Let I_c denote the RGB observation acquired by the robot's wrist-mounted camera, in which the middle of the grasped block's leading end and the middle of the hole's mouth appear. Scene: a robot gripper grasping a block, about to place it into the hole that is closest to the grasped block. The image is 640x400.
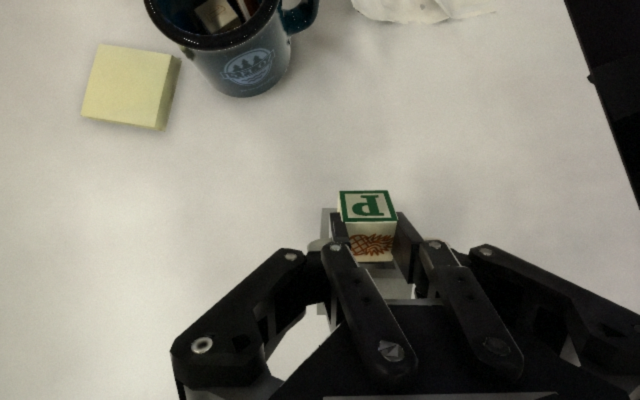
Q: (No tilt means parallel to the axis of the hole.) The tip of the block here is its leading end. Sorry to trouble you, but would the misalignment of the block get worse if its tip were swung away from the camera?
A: Yes
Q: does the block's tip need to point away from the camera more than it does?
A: no
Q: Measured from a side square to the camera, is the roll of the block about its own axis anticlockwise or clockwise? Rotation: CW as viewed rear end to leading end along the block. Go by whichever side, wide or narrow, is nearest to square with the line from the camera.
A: Anticlockwise
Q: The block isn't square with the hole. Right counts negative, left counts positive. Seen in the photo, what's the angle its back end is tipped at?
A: -2.0°
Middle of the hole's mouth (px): [363, 253]
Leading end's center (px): [362, 244]
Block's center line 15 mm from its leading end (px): [364, 225]
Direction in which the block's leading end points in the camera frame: [0.00, 0.81, 0.58]
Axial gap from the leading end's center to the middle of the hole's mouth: 7.2 mm
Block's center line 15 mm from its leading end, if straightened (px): [363, 221]
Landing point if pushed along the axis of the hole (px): [362, 254]
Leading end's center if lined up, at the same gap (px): [363, 243]
